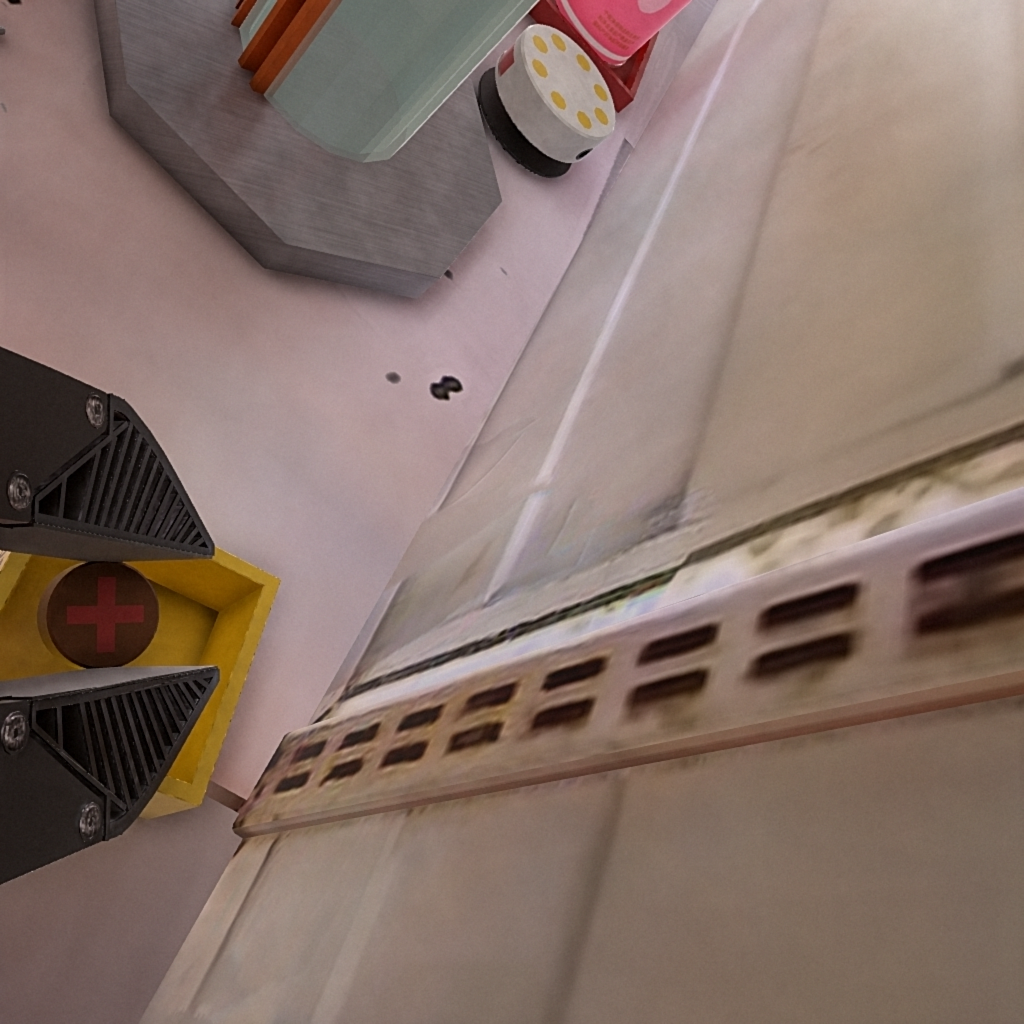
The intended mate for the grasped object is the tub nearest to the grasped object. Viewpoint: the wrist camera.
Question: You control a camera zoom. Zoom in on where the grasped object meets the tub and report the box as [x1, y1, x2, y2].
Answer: [0, 350, 590, 940]
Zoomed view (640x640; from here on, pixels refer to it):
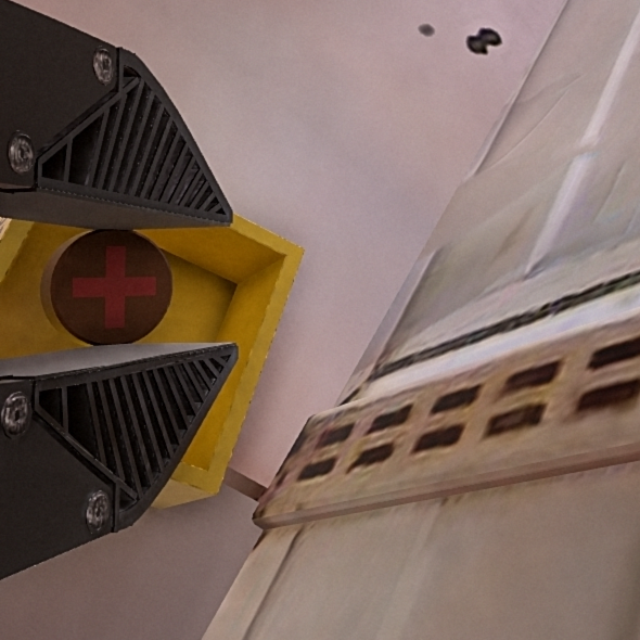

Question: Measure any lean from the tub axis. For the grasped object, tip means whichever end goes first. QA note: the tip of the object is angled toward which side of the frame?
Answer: Left

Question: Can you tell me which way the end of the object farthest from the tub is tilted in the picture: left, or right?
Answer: Right

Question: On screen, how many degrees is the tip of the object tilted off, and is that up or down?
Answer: 12.0°, up

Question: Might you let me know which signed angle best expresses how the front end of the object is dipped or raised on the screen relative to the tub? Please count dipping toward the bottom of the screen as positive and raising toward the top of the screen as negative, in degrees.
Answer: -12.0°

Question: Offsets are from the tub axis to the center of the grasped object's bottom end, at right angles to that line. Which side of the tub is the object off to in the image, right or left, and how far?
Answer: Left, 11.2 mm

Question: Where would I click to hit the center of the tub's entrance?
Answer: [139, 308]

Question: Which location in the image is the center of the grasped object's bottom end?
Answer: [101, 287]

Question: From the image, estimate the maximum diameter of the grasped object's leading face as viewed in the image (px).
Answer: 122

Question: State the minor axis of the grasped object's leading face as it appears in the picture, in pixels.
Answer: 116

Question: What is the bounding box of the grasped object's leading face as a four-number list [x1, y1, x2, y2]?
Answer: [39, 229, 159, 347]

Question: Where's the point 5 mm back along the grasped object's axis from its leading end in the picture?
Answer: [111, 287]

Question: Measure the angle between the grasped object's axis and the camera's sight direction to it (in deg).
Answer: 19.8

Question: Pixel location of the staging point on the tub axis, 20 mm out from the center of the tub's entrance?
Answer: [176, 285]

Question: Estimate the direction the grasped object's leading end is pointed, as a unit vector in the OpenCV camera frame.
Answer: [-0.69, 0.11, 0.71]

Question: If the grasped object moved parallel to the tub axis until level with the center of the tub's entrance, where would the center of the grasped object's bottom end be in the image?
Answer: [84, 300]

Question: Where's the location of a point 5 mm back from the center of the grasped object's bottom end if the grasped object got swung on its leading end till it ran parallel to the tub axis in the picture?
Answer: [110, 281]
